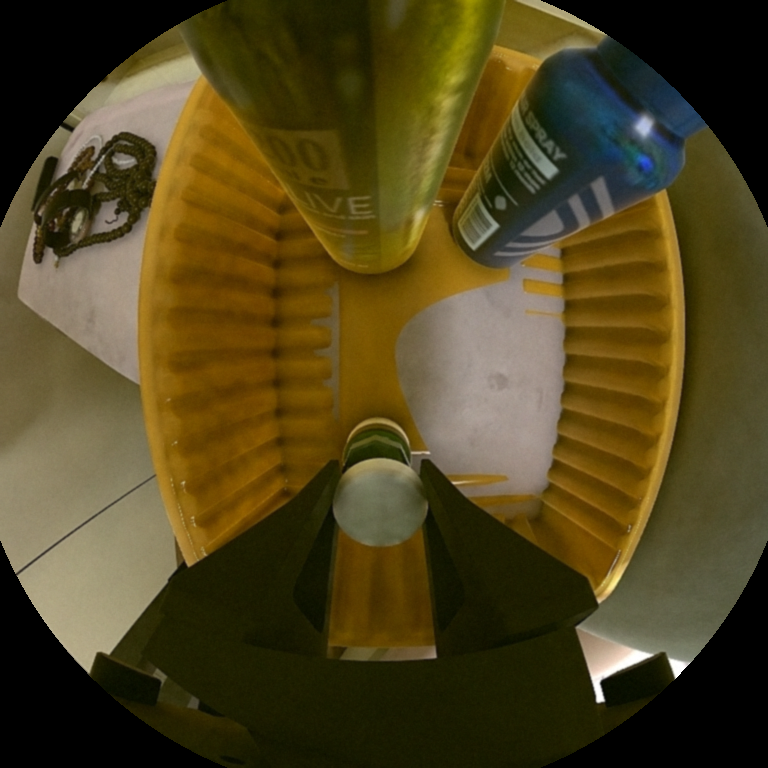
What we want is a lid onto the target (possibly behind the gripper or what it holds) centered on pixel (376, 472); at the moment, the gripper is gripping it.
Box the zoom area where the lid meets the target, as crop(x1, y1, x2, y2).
crop(290, 400, 440, 550)
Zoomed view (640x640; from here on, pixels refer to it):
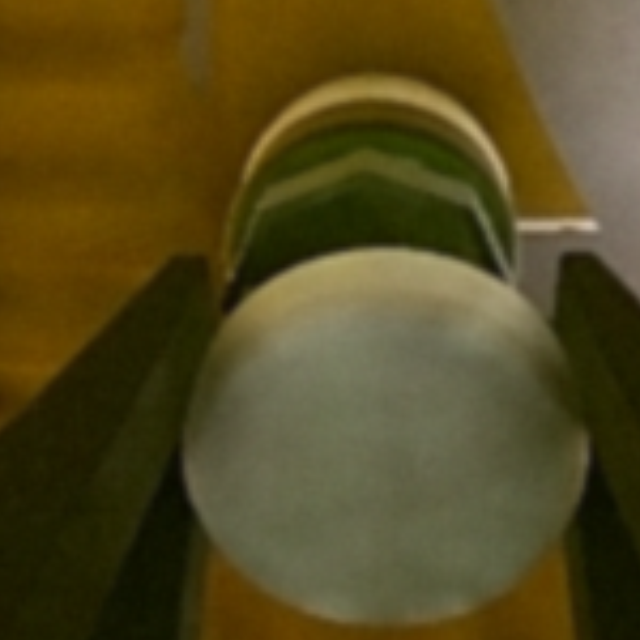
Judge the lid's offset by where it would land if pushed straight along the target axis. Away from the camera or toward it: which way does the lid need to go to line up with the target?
toward
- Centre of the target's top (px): [369, 308]
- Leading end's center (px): [385, 421]
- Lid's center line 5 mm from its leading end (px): [385, 451]
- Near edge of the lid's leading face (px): [392, 246]
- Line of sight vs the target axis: 25°
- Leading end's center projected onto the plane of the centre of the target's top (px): [387, 360]
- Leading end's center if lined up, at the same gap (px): [366, 365]
